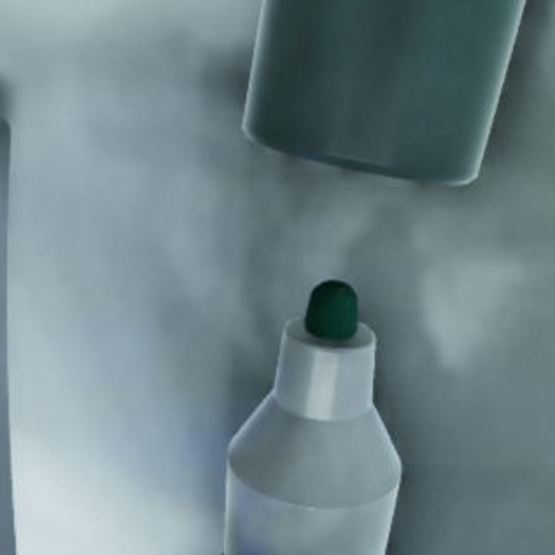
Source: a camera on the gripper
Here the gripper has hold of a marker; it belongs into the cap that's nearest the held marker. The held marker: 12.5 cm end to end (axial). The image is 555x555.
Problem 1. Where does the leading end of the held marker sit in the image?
[336, 282]
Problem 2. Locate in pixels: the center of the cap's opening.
[359, 151]
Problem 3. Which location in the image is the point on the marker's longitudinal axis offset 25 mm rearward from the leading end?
[305, 537]
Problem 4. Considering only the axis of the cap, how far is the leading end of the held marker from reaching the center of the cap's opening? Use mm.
10 mm
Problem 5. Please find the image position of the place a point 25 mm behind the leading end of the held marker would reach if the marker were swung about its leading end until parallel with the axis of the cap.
[282, 534]
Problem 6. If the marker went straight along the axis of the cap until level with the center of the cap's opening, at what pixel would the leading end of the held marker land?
[363, 158]
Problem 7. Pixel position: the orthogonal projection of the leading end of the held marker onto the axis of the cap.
[333, 271]
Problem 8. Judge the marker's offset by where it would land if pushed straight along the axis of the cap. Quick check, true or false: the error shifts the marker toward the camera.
True
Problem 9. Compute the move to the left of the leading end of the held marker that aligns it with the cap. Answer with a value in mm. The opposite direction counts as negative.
0
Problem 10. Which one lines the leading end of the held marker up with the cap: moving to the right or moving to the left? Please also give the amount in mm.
0 mm
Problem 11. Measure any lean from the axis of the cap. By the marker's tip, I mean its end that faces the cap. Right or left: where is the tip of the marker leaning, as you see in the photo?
left
